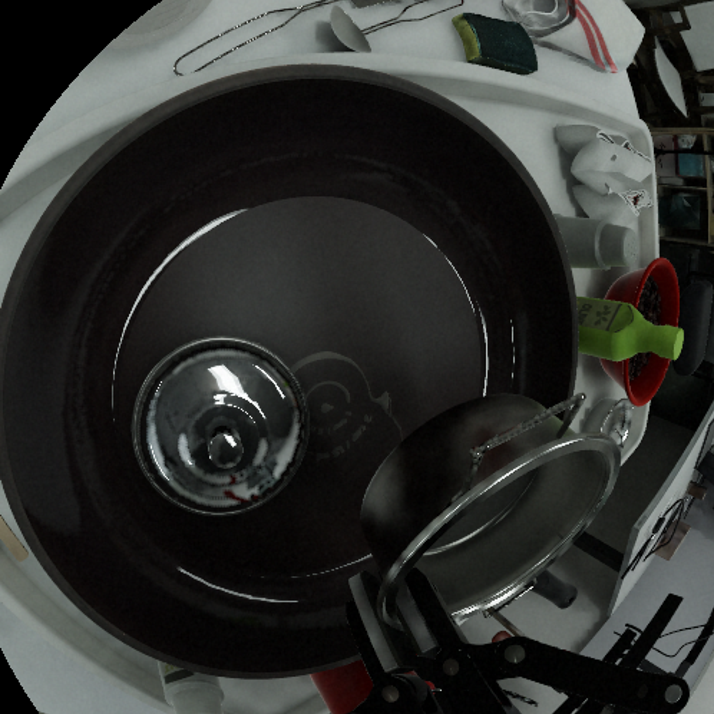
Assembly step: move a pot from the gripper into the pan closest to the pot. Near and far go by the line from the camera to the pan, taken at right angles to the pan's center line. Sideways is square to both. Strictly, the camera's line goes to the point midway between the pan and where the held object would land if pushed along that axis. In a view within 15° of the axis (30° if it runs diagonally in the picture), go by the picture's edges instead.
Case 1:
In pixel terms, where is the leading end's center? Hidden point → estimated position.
(462, 483)

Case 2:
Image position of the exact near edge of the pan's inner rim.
(81, 186)

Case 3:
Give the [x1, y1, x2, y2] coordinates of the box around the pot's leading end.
[360, 391, 545, 551]

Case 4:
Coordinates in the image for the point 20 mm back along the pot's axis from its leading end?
(490, 520)

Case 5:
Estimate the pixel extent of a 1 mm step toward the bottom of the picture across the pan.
2.3

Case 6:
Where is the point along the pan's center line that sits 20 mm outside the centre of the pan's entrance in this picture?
(395, 473)

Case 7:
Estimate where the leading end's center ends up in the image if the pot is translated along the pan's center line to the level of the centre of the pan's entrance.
(414, 449)

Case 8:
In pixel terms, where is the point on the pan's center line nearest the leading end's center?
(416, 491)

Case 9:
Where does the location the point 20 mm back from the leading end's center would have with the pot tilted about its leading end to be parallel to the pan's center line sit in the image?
(497, 508)

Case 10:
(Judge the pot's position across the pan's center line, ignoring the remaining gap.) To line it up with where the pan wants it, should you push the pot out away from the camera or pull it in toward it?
Pull in

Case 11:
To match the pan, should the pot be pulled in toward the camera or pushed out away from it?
Pulled in

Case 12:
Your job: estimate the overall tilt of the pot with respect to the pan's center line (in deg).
15
